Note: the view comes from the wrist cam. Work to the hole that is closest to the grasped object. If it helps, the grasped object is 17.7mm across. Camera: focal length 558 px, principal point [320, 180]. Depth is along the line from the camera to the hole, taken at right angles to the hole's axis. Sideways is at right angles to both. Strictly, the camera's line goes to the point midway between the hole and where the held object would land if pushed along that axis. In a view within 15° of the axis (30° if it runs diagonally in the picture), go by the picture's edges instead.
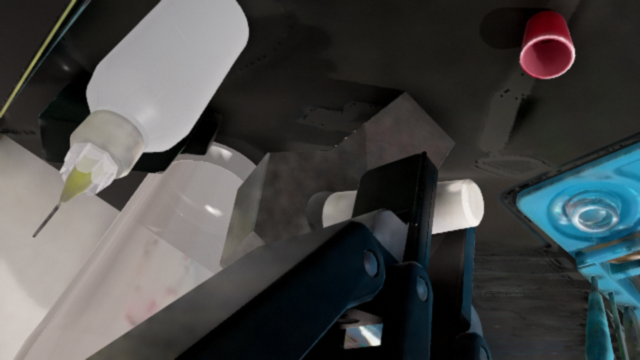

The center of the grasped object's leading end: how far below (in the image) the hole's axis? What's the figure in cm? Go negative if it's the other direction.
0.12
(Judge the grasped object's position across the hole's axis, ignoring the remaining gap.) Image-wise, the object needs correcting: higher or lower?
Higher
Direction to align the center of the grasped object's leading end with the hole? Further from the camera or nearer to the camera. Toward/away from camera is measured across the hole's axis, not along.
Further
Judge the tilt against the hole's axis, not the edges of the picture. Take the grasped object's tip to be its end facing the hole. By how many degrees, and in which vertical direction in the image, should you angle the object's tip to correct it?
25.0° down
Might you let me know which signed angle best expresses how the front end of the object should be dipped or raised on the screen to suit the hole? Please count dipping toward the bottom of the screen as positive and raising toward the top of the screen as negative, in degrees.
+25.0°
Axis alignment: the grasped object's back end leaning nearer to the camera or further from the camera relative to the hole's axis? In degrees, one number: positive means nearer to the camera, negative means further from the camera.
-4.9
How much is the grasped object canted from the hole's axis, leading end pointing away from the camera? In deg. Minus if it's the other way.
-4.9
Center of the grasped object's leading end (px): [339, 221]
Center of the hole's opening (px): [334, 220]
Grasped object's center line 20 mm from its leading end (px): [395, 213]
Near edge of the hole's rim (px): [315, 236]
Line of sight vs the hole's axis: 43.0°
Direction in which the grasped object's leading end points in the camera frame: [-0.77, 0.16, 0.62]
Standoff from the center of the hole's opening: 0.42 cm
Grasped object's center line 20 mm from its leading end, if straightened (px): [376, 190]
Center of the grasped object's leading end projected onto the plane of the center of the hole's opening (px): [332, 227]
